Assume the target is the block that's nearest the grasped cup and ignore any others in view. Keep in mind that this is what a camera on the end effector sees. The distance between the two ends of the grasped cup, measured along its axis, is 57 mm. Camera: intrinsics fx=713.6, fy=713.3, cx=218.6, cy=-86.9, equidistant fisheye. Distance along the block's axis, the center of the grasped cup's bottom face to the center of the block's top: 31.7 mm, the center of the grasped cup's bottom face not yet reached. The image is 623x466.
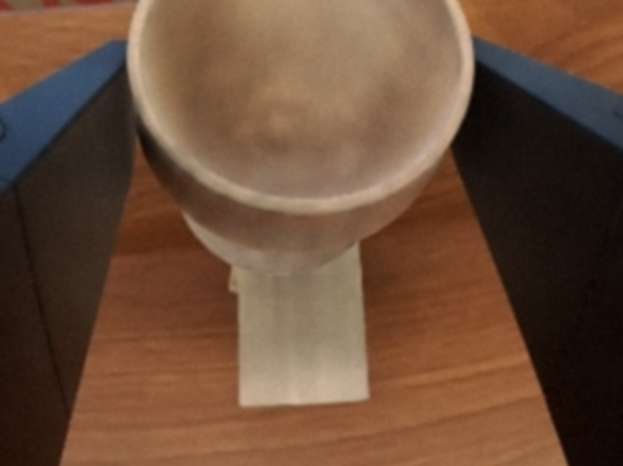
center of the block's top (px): (297, 221)
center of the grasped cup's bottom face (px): (278, 176)
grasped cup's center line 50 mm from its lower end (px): (298, 67)
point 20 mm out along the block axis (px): (304, 197)
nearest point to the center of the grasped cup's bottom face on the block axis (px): (308, 180)
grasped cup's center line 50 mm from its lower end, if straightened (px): (294, 61)
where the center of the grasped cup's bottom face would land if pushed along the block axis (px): (272, 218)
